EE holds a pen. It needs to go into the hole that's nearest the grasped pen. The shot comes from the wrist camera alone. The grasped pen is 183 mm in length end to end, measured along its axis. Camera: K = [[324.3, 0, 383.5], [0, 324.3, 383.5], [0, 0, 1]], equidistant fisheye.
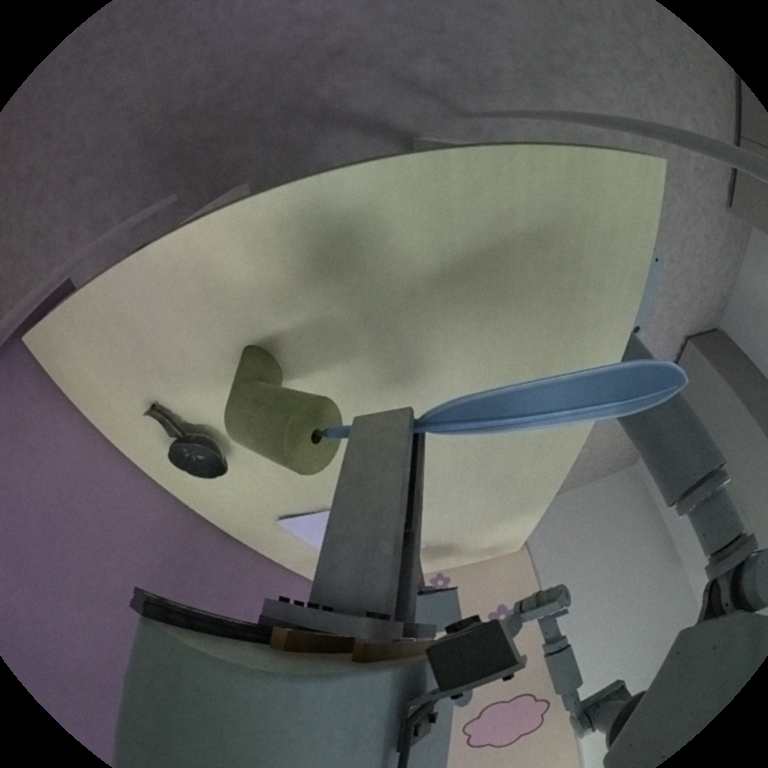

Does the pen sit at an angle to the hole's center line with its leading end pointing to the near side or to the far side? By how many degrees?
0 degrees

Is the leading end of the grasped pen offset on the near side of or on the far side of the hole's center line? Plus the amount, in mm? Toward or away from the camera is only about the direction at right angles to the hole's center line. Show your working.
Leading end at (316,434), hole at (316,436)
Gap along the axis ≈ 1.4 mm
Pushed straight in, it lands at (315,433)
Its miss has a component of 2.6 px to the near side
Scale that way ≈ 1.2 px/mm
Offset = 2.6 / 1.2 = 2.2 mm
Answer: near side, 2.2 mm

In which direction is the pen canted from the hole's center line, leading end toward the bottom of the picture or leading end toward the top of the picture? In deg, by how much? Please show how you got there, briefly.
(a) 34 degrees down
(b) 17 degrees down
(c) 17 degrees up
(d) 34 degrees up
Leading end at (316,434)
50 mm back along its center line: (399,426)
If it were straight, that would be at (394,457)
The difference has a component of 31.7 px toward the top of the picture
At about 2.14 px/mm, that's 31.7 / 2.14 = 14.8 mm
Its rear end leans asin(14.8 / 50) = 17° that way, so its leading end points toward the bottom of the picture
Answer: b

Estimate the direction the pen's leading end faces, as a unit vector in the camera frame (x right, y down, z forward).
[-0.88, 0.15, 0.45]
